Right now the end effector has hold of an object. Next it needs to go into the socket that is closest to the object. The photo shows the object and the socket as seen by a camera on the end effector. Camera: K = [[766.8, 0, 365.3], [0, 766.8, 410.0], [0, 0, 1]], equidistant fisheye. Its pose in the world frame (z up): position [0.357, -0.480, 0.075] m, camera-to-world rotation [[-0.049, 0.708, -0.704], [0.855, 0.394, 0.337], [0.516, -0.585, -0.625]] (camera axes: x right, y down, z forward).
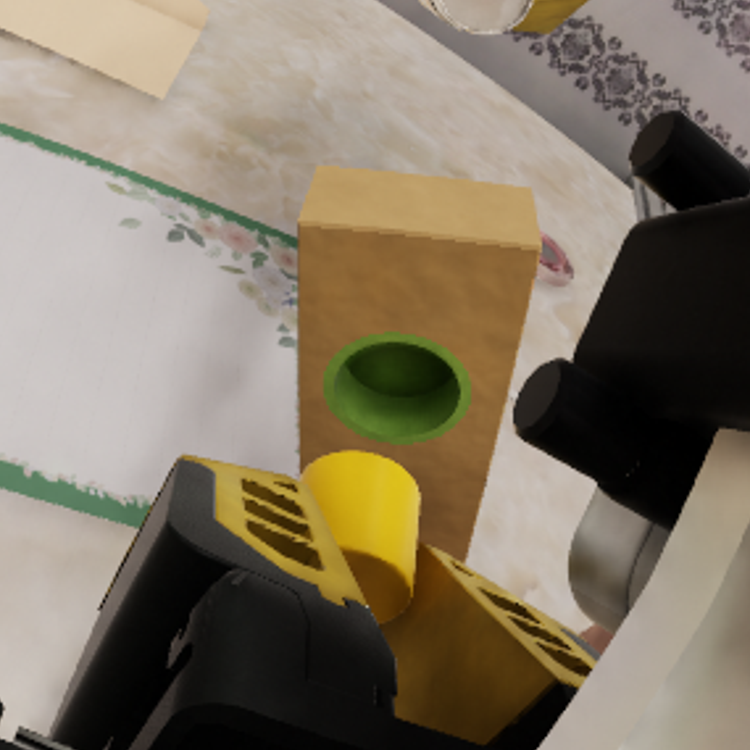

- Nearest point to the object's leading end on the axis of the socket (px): [384, 506]

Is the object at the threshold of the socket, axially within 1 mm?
No
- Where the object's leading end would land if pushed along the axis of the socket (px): [374, 381]
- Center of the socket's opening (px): [396, 392]
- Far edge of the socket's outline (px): [391, 436]

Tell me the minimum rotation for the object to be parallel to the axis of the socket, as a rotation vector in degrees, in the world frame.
[0, 3, 2]

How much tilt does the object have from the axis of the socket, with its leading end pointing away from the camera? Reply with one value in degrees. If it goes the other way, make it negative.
4

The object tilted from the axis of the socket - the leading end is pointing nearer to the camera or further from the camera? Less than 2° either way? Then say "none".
Further

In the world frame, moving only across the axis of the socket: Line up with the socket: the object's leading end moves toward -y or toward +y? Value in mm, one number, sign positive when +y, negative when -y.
6.2
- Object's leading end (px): [358, 495]
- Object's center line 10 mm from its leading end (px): [353, 532]

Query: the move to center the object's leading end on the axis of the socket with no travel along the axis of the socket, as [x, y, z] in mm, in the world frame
[0.4, 6.2, 0.4]

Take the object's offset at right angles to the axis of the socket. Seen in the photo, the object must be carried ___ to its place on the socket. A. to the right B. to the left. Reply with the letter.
A

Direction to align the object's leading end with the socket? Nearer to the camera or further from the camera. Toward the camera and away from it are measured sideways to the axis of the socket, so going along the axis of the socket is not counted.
Further

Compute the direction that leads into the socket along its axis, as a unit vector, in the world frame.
[-1.00, 0.06, 0.00]
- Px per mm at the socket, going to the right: 4.2
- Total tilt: 4°
